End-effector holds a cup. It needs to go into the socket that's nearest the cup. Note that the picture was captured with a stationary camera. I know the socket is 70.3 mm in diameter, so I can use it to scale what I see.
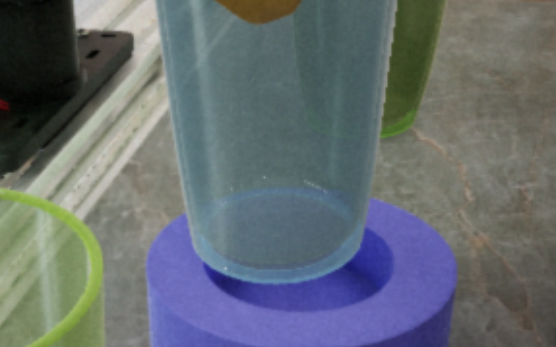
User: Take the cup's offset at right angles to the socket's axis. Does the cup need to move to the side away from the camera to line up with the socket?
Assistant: No
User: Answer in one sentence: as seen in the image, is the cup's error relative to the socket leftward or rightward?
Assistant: Its error is leftward.
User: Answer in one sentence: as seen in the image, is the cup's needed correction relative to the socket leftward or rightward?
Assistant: Its needed correction is rightward.
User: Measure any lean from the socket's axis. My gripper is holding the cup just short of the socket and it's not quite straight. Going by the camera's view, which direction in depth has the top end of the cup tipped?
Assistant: Toward the camera
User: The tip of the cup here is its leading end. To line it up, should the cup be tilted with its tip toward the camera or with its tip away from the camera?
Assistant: Tilt it 3.2° with its tip toward the camera.
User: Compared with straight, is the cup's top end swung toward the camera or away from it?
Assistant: The top end is swung toward the camera.
